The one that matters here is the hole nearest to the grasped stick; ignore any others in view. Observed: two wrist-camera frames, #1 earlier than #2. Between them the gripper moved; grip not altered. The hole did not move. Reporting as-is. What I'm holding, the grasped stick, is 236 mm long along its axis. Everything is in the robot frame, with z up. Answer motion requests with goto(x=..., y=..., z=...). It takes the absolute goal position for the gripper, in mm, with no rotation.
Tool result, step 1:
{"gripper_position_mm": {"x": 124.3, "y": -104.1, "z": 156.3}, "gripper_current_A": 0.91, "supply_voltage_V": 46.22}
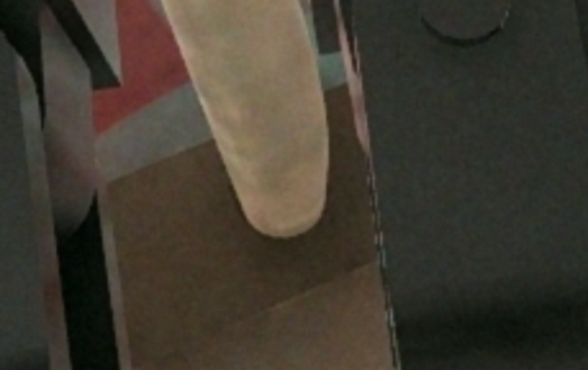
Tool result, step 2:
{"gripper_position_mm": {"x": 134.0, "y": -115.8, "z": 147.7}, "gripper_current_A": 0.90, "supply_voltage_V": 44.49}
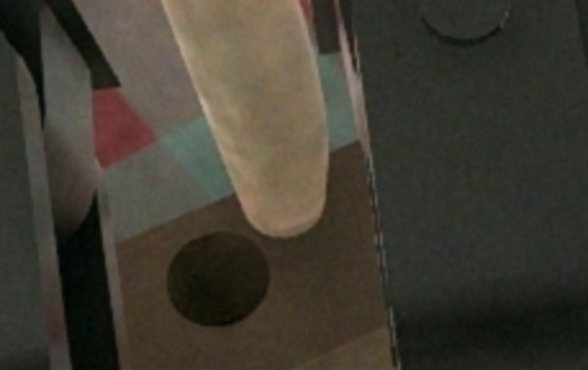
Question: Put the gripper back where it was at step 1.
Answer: goto(x=124.3, y=-104.1, z=156.3)
